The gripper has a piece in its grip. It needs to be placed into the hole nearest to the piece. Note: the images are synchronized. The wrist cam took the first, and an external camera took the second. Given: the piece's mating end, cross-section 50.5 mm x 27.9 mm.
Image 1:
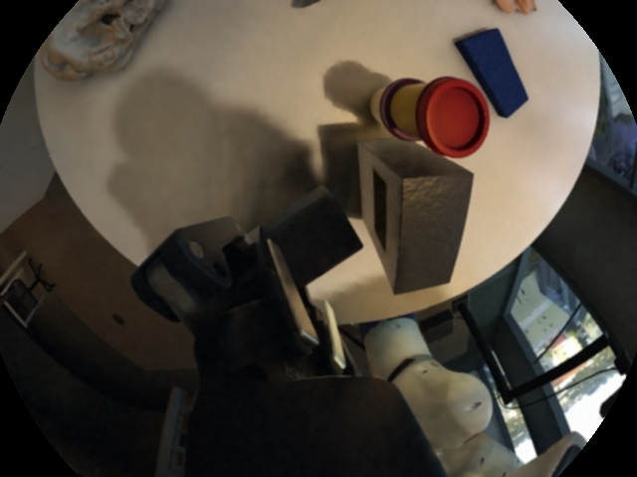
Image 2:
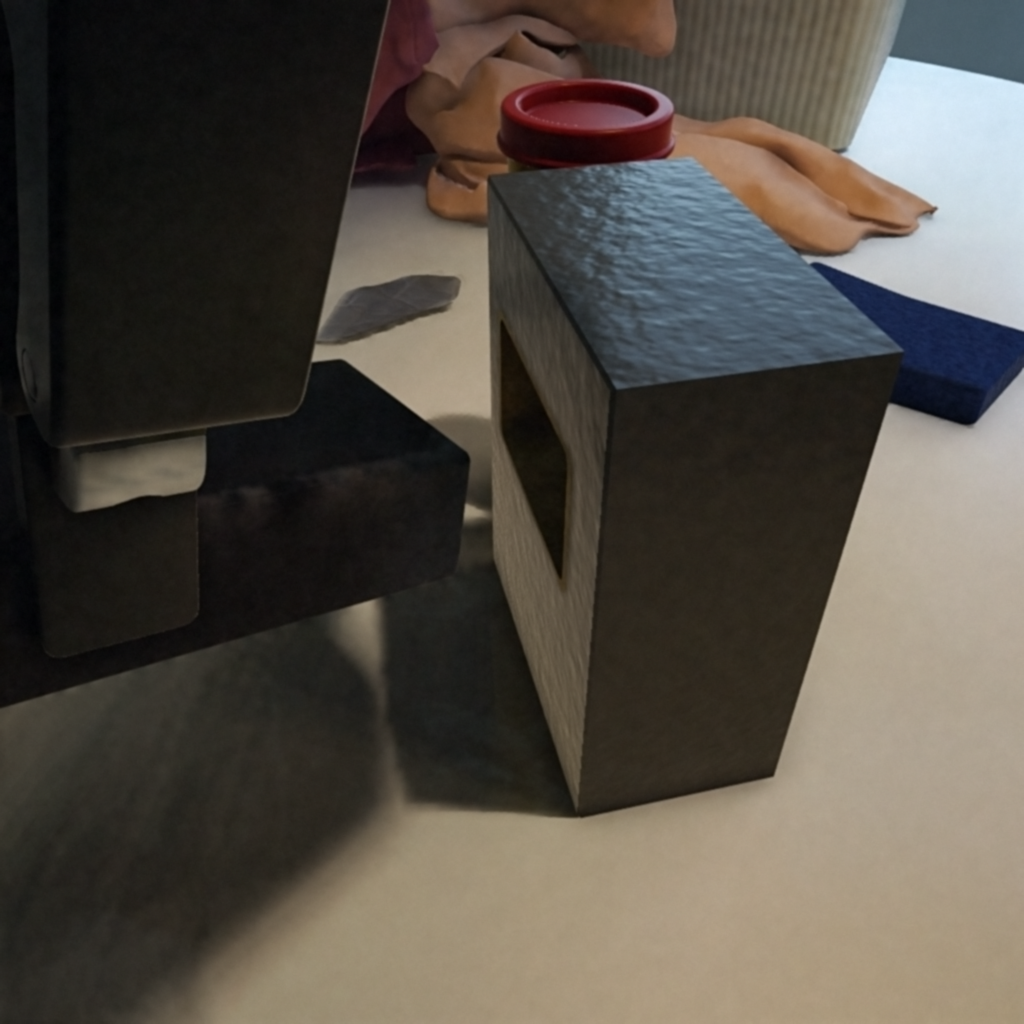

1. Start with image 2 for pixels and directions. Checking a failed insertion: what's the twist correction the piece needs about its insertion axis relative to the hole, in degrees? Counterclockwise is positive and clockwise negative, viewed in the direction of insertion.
-6.3°
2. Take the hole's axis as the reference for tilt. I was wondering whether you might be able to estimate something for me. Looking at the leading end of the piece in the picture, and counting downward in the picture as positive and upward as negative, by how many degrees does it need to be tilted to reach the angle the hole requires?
+2.8°
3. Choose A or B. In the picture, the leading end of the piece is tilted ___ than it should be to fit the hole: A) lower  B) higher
B
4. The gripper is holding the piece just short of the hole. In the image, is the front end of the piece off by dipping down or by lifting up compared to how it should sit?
up
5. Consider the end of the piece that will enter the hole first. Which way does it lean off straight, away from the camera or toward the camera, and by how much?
Away from the camera, 25.1°
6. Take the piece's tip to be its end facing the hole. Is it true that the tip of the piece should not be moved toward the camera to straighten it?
No
